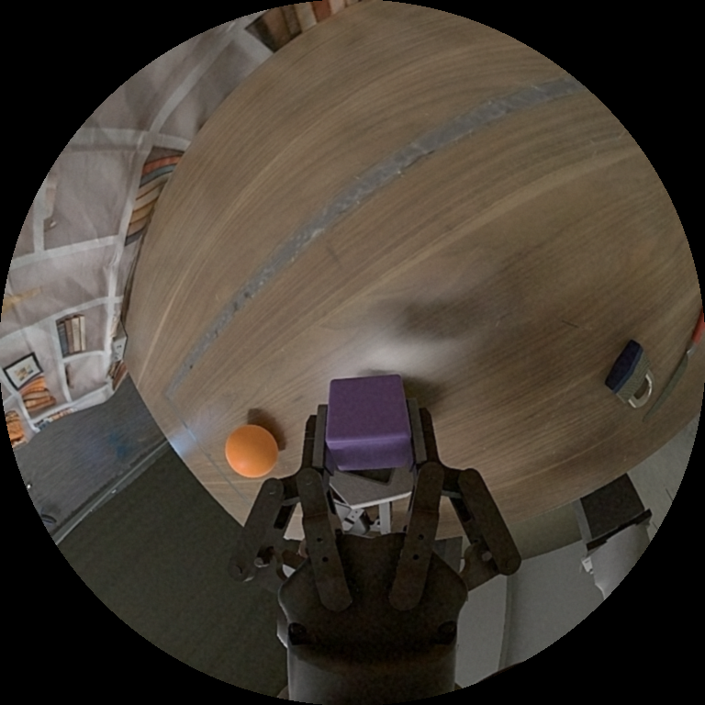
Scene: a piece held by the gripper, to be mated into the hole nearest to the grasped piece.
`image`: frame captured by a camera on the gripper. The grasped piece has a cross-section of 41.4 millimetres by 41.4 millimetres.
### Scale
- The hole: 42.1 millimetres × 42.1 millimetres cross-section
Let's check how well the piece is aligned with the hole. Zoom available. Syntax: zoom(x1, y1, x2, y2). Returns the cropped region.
zoom(310, 360, 450, 500)
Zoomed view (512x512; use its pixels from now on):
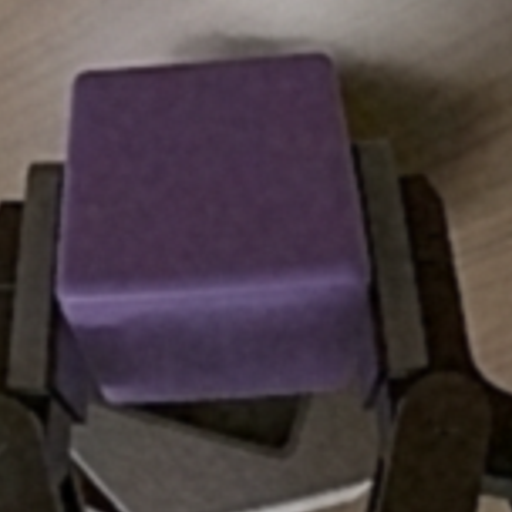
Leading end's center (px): (222, 295)
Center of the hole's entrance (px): (215, 332)
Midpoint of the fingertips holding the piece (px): (213, 207)
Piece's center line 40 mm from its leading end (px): (206, 167)
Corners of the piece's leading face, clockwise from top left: (112, 208), (324, 192), (350, 390), (105, 405)
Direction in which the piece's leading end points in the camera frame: [0.12, 0.74, 0.66]
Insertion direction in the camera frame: [0.08, 0.65, 0.75]
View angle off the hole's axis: 18°
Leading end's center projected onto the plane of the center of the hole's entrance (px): (224, 343)
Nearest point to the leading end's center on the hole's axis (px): (212, 282)
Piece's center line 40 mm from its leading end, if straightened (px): (218, 197)
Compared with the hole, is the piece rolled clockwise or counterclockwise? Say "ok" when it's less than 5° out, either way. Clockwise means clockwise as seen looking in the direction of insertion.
Counterclockwise
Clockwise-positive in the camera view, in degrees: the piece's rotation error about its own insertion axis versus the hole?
-20°
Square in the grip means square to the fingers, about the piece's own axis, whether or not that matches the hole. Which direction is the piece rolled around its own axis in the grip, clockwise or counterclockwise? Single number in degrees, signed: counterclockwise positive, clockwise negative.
1
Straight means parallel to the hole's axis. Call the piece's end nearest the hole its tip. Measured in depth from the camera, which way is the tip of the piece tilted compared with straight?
Toward the camera
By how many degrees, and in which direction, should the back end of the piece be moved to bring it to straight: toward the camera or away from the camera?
7°, toward the camera
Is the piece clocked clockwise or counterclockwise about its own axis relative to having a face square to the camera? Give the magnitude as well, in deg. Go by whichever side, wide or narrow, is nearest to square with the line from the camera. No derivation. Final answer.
Clockwise, 4°
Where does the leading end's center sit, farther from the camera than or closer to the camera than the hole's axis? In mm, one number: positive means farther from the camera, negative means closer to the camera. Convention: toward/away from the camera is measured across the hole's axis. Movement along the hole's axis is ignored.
-2.6
